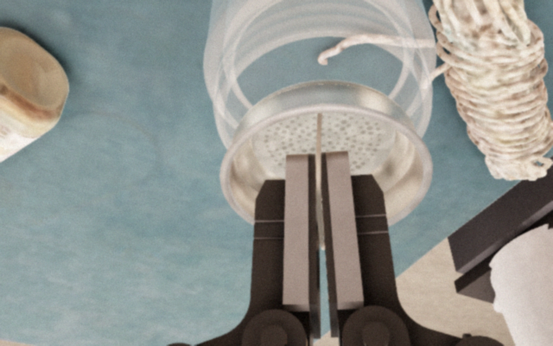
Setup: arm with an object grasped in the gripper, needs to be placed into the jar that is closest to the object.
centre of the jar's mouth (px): (322, 121)
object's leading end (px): (322, 139)
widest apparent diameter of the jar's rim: 200 px
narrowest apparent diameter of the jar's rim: 146 px
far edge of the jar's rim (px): (327, 185)
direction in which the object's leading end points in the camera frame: [0.01, -0.76, 0.65]
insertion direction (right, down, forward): [0.00, -0.74, 0.67]
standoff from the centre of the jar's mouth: 6 mm
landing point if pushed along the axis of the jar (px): (321, 123)
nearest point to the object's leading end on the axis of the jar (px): (324, 138)
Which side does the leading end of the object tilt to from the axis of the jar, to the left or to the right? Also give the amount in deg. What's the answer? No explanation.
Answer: 0.9 deg right
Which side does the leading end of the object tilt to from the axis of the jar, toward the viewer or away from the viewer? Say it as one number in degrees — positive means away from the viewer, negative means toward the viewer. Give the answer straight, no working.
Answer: -1.3
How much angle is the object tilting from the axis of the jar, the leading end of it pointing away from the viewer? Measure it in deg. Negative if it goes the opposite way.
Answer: -1.3
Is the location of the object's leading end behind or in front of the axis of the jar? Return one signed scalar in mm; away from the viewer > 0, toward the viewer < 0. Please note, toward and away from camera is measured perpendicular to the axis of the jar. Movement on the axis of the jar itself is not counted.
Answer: 1
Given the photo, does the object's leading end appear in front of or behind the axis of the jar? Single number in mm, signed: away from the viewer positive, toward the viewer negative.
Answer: 1
